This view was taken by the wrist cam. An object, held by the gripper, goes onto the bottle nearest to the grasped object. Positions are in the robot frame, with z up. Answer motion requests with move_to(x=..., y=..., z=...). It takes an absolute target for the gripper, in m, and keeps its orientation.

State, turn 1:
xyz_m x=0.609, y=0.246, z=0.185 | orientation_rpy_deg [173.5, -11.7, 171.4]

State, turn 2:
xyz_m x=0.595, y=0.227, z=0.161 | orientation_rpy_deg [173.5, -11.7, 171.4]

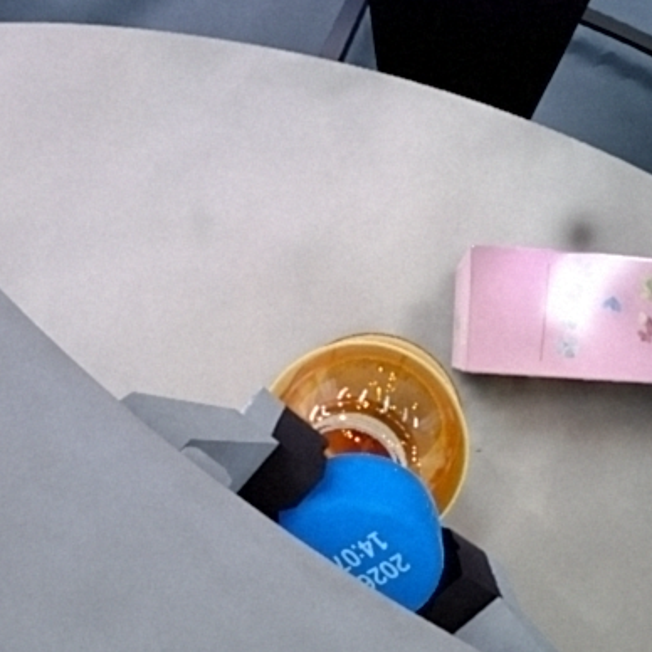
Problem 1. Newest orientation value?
[173.5, -11.7, 171.4]
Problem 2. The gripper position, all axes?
x=0.595, y=0.227, z=0.161
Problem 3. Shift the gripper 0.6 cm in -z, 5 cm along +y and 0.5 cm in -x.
move_to(x=0.590, y=0.277, z=0.155)
